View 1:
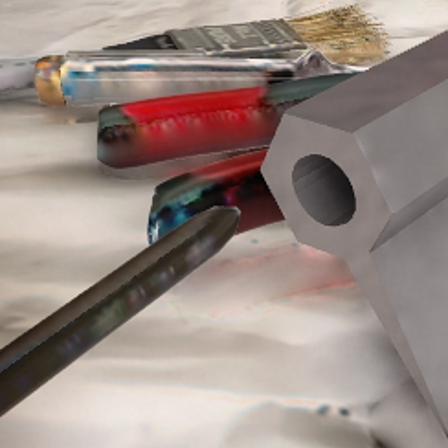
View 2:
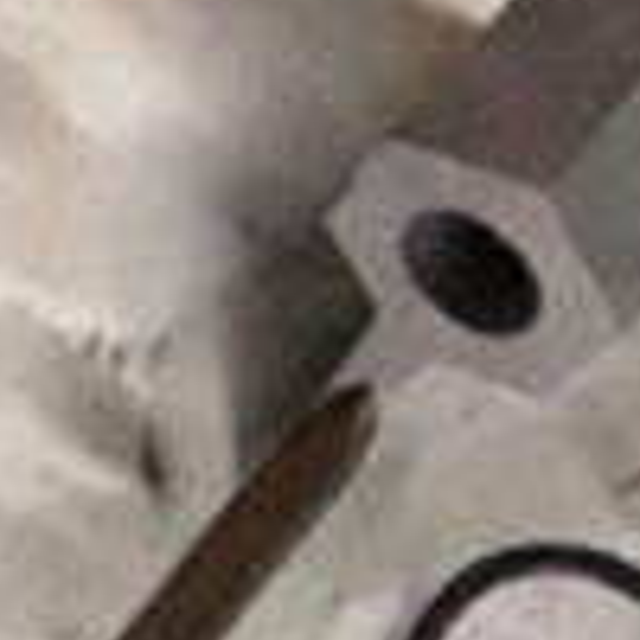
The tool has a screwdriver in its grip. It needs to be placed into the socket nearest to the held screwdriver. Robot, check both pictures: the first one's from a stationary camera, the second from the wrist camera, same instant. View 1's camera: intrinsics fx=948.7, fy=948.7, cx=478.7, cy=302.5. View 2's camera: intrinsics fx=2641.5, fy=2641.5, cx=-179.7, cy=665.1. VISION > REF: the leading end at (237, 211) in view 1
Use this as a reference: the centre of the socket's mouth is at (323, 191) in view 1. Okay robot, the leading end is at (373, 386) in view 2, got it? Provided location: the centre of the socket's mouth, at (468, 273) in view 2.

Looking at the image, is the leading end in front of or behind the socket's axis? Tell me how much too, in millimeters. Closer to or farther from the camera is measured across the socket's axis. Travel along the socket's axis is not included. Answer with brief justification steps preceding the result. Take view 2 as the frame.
View 2: leading end at (373, 386), socket at (468, 273)
View 1: leading end at (237, 211), socket at (323, 191)
Let g be the gap along the axis, d the offset away from view 2's camera, and s the offset to the right in view 2
s ≈ -0.1 mm
In view 2 it looks 10.4 mm out along the axis: 0.8 g + 0.6 d = 10.4
In view 1 it looks -3.8 mm across the axis (down is positive): 1.0 d + 0.1 s = -3.8
Solving: g = 15.8 mm, d = -3.8 mm
Answer: 3.8 mm in front
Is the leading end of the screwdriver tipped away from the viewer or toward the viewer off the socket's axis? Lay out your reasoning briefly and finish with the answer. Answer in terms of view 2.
Leading end at (373, 386)
20 mm back along its center line: (211, 578)
If it were straight, that would be at (218, 571)
The difference has a component of 10.7 px away from the viewer
At about 6.92 px/mm, that's 10.7 / 6.92 = 1.5 mm
Its tail end leans asin(1.5 / 20) = 4° that way, so its leading end points toward the viewer
Answer: toward
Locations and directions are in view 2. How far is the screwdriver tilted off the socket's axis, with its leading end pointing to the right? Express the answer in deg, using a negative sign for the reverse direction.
0
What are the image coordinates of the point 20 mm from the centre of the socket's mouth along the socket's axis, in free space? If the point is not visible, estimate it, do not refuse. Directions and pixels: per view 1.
(231, 247)
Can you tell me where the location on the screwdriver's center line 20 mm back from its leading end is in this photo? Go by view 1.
(132, 286)
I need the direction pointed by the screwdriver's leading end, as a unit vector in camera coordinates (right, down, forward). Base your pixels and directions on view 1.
[0.49, -0.54, 0.68]
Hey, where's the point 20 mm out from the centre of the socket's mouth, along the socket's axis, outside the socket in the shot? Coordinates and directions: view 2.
(325, 445)
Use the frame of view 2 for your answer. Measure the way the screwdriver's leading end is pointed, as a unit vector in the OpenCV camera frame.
[0.64, -0.71, 0.30]
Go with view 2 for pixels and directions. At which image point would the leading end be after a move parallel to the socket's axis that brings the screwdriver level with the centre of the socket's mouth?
(488, 248)
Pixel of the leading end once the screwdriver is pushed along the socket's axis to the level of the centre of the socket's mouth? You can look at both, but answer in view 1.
(310, 168)
